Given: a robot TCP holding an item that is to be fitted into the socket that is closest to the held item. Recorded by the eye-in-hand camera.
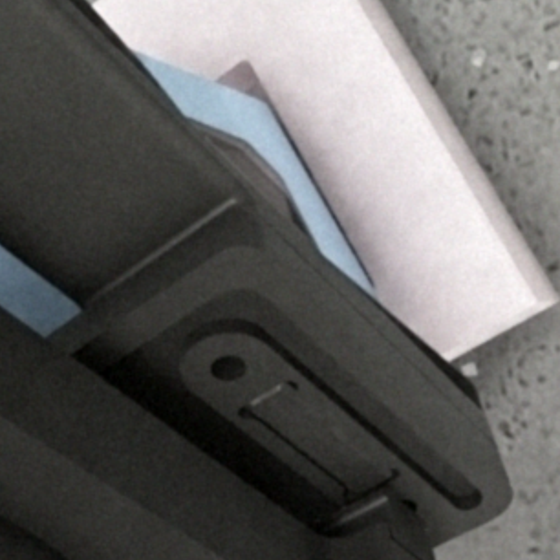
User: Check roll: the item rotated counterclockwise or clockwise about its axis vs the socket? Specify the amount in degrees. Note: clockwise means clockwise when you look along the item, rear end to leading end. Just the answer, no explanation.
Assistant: counterclockwise, 0.7°
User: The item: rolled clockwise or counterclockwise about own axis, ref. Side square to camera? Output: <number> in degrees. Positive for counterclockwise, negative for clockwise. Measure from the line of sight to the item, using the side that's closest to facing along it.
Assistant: 30.1
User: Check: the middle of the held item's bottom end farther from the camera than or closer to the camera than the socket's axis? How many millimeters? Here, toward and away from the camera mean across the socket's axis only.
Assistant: closer, 7.1 mm
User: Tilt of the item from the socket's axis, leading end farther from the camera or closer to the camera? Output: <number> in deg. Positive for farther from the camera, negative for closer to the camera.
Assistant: 0.0
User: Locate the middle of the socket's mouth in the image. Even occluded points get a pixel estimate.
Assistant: (205, 239)
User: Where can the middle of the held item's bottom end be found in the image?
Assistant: (226, 284)
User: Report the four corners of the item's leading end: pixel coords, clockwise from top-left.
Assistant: (76, 241), (265, 99), (402, 336), (188, 461)
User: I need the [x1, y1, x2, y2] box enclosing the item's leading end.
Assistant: [76, 99, 402, 461]
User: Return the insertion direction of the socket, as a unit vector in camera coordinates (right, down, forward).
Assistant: [0.44, -0.01, 0.90]
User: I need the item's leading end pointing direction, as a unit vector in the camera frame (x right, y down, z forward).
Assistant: [0.44, -0.02, 0.90]
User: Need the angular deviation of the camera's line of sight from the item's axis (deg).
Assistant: 25.9°
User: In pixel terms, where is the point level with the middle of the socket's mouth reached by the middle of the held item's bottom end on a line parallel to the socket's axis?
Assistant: (232, 284)
